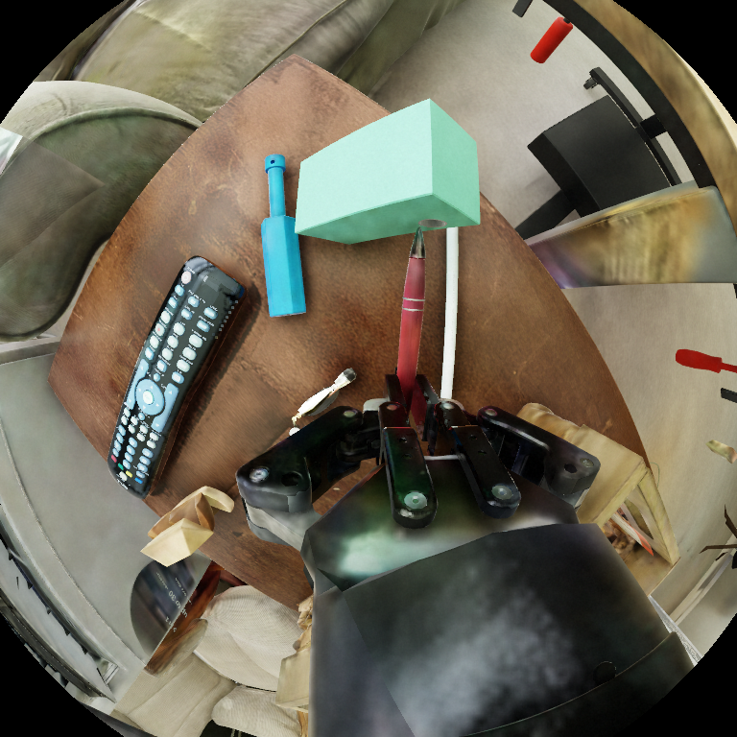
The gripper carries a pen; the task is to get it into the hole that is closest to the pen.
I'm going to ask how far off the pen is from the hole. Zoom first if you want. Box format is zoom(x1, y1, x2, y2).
zoom(360, 200, 460, 300)
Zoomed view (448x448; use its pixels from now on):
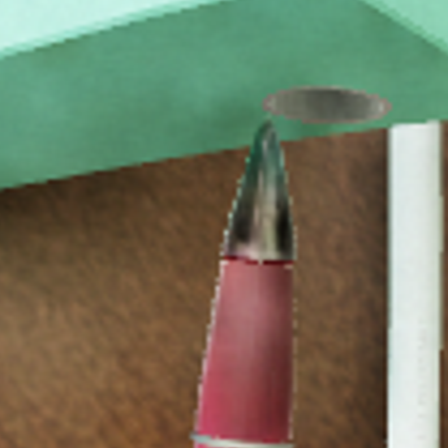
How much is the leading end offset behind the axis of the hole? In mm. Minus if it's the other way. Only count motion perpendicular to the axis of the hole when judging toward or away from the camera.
3.7
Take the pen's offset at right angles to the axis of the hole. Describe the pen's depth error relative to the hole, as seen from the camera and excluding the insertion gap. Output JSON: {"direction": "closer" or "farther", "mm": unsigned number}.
{"direction": "farther", "mm": 3.7}
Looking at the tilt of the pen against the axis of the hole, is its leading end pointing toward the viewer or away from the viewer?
Toward
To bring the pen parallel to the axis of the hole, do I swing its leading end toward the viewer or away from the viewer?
Away
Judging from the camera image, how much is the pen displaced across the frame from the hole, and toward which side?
6.2 mm toward the left
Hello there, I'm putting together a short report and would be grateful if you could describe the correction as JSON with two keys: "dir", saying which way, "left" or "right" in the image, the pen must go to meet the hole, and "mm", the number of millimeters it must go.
{"dir": "right", "mm": 6.2}
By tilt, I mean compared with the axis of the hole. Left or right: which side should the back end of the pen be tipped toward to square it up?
Right
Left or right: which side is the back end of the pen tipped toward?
Left
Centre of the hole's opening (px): x=326, y=105
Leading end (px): x=268, y=114
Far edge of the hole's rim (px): x=325, y=121
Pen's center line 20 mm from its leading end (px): x=255, y=289
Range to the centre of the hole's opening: 15.1 cm
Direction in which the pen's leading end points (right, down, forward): [0.05, -0.92, -0.38]
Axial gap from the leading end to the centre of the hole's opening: 0.1 mm
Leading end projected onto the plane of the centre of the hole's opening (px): x=268, y=113
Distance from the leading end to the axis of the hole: 7.2 mm
